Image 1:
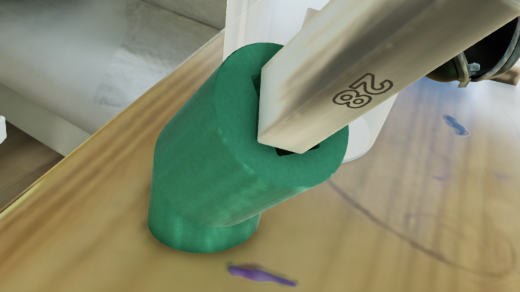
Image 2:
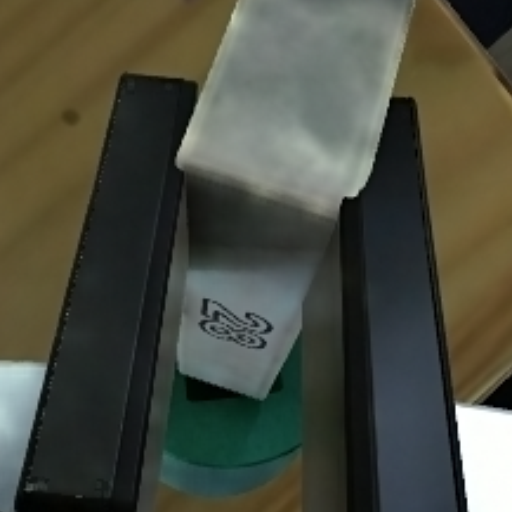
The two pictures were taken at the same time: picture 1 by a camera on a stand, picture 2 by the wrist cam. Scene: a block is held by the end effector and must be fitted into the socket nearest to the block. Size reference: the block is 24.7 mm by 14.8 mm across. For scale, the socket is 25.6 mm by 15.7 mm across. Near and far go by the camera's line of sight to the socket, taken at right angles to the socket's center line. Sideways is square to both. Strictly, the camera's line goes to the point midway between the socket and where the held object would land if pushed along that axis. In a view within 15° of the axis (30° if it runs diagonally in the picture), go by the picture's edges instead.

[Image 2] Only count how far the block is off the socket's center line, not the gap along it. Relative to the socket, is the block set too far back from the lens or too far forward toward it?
Too far back from the lens, 0.7 mm.
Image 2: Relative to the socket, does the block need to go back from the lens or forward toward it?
Forward toward the lens, 0.7 mm.
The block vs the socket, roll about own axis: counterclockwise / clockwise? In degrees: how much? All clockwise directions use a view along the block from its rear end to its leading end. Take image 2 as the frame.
clockwise, 24°
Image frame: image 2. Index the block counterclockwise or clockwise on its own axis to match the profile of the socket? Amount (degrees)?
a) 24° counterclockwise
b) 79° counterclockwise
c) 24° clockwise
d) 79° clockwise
a
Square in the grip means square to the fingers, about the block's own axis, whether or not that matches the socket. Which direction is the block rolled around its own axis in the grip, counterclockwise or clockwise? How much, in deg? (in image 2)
clockwise, 12°
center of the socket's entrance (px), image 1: (285, 111)
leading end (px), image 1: (280, 110)
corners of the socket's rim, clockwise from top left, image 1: (250, 75), (292, 70), (320, 148), (278, 156)
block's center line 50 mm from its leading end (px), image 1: (396, 17)
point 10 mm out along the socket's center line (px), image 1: (304, 98)
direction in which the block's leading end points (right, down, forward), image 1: [-0.46, 0.35, 0.81]
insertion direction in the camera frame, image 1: [-0.48, 0.33, 0.81]
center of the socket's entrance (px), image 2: (226, 319)
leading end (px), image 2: (243, 315)
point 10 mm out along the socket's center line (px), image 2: (229, 301)
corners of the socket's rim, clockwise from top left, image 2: (174, 252), (262, 244), (283, 391), (187, 402)
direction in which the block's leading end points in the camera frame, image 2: [-0.07, 0.46, 0.89]
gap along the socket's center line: 1.4 mm
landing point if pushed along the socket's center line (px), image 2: (242, 318)
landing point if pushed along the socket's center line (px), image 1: (278, 112)
